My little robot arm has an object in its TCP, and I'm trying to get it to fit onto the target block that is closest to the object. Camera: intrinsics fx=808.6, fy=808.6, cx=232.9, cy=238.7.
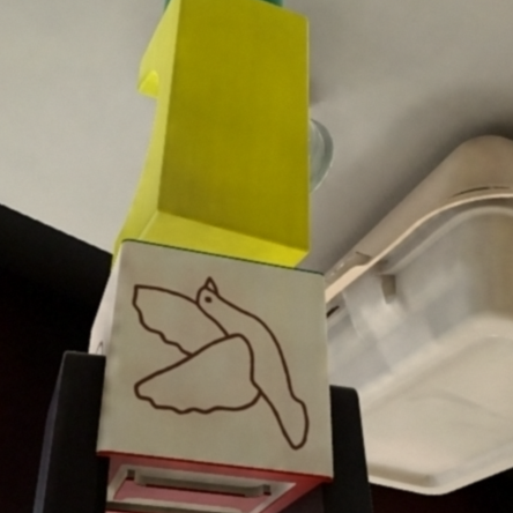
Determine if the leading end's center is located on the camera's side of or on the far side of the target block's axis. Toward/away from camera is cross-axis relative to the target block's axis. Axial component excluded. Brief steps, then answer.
Leading end at [200, 303], target block at [205, 269]
Gap along the axis ≈ 17.3 mm
Pushed straight on, it lands at [207, 211]
Its miss has a component of 58.6 px towards the camera
Scale that way ≈ 2.97 px/mm
Offset = 58.6 / 2.97 = 19.7 mm
Final answer: Camera's side
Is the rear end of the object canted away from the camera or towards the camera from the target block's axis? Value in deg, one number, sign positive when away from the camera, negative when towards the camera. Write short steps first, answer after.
If it were straight, the object would be seen about 63° from end-on
It's seen about 62° from end-on
Its rear end leans 63 - 62 = 1° towards the camera, so its leading end points away from the camera
Final answer: -1
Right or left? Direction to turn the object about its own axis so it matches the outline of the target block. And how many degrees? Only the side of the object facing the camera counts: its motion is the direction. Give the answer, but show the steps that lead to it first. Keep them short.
Across its leading end, its midline runs from [105, 287] to [291, 317]
Matched to the target block, that would run from [108, 282] to [286, 322]
So it's rolled about 7° left
Final answer: Right, 7 deg
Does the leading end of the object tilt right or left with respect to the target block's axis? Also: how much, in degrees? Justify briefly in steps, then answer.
Leading end at [200, 303]
20 mm back along its center line: [194, 427]
If it were straight, that would be at [192, 428]
The difference has a component of 1.7 px right
At about 7.05 px/mm, that's 1.7 / 7.05 = 0.2 mm
Its rear end leans asin(0.2 / 20) = 1° that way, so its leading end points left
Final answer: Left, 1 deg
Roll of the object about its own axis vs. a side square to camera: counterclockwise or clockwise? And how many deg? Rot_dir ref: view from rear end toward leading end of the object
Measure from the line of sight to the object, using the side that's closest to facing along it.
Clockwise, 13 deg
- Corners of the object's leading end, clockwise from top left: [122, 236], [326, 273], [261, 355], [91, 329]
